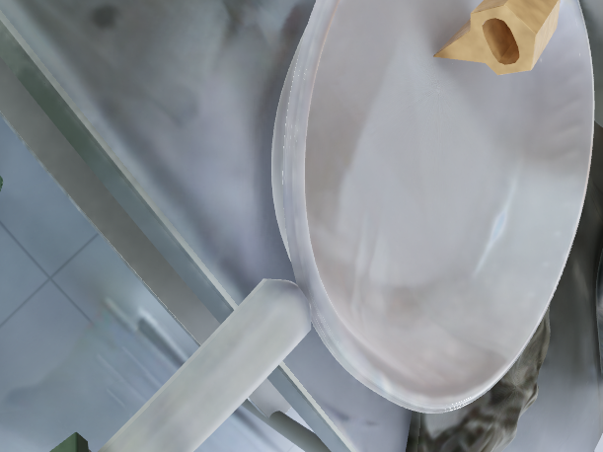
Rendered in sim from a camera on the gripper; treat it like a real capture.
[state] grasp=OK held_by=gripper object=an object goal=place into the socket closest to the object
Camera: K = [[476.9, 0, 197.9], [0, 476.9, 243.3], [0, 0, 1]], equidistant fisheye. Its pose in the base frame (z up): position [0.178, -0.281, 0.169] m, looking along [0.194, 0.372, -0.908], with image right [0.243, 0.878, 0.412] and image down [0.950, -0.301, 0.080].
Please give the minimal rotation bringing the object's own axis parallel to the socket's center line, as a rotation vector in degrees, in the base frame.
[1, 0, 0]

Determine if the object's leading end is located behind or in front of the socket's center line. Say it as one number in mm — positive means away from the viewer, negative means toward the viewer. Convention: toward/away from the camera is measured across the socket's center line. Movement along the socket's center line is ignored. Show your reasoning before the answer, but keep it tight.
Leading end at (297, 293), socket at (501, 41)
Gap along the axis ≈ 173.9 mm
Pushed straight in, it lands at (508, 43)
Its miss has a component of 3.6 px toward the viewer
Scale that way ≈ 1.57 px/mm
Offset = 3.6 / 1.57 = 2.3 mm
Answer: -2.3

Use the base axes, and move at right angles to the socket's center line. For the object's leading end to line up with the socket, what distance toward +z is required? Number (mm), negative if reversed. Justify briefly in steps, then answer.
Move to the right ≈ -3.4 mm, along [0.77, 0.34, 0.53]
Move away from the viewer ≈ 2.3 mm, along [0.49, 0.21, -0.84]
z: -3.4 × 0.53 + 2.3 × -0.84 = -3.7 mm
Answer: -3.7

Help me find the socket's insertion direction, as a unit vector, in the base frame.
[-0.40, 0.92, 0.00]

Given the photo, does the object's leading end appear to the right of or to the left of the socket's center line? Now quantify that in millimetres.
Right, 3.4 mm

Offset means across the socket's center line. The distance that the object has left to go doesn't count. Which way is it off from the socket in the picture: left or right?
Right

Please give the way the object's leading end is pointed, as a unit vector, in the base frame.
[-0.40, 0.92, -0.02]

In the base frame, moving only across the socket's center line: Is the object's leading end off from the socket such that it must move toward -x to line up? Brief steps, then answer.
Move to the right ≈ -3.4 mm, along [0.77, 0.34, 0.53]
Move away from the viewer ≈ 2.3 mm, along [0.49, 0.21, -0.84]
x: -3.4 × 0.77 + 2.3 × 0.49 = -1.5 mm
Answer: Yes

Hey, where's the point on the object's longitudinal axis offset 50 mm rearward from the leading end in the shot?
(179, 416)

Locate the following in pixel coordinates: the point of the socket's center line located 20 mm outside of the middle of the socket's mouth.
(488, 57)

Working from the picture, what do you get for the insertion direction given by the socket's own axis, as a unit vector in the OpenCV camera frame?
[0.71, -0.65, 0.26]

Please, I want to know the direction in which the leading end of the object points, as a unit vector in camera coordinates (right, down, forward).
[0.70, -0.66, 0.28]
